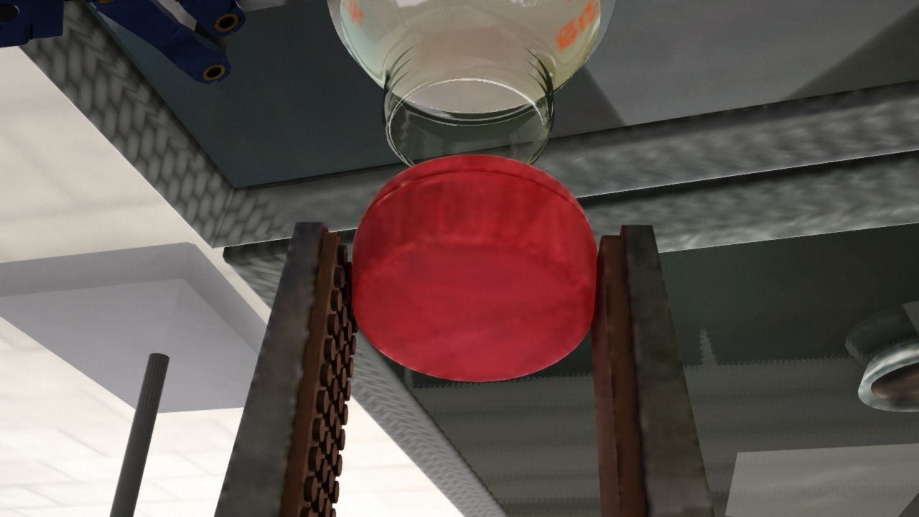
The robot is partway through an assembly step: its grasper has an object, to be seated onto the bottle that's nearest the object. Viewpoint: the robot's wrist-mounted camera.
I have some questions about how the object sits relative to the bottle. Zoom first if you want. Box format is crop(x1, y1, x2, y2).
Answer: crop(330, 0, 720, 390)
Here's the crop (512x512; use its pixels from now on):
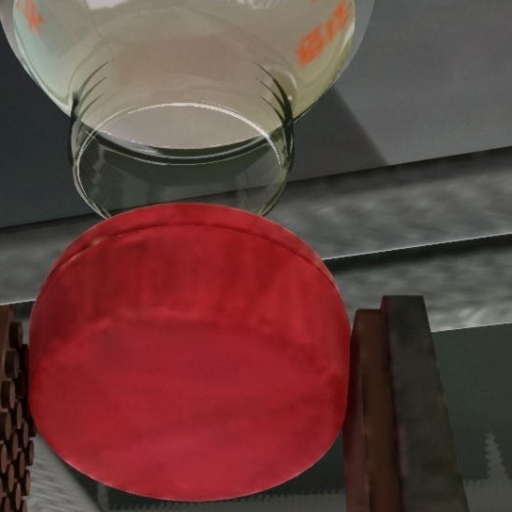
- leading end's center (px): x=190, y=307
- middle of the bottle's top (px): x=180, y=176
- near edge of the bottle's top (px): x=181, y=97
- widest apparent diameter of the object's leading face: 295 px
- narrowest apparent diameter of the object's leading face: 201 px
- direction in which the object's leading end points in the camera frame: [0.04, -0.75, 0.66]
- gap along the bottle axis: 21.5 mm
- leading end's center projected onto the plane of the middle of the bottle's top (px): x=192, y=177
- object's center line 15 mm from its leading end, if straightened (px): x=189, y=411
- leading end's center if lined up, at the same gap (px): x=178, y=306

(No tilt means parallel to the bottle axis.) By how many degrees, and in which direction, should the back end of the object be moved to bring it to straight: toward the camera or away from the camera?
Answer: 9°, away from the camera

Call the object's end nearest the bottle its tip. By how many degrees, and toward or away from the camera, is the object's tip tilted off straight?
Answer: 9 degrees, away from the camera.

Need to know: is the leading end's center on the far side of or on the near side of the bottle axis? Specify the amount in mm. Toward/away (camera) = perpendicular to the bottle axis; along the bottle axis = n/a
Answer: far side, 0.2 mm

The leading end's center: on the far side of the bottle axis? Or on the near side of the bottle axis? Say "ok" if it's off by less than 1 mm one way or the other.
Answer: ok

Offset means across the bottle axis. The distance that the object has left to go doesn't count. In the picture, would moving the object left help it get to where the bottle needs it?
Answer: Yes

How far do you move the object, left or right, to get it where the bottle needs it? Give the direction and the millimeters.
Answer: 1.6 mm left

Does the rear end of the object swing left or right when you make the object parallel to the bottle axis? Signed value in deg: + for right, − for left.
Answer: 1
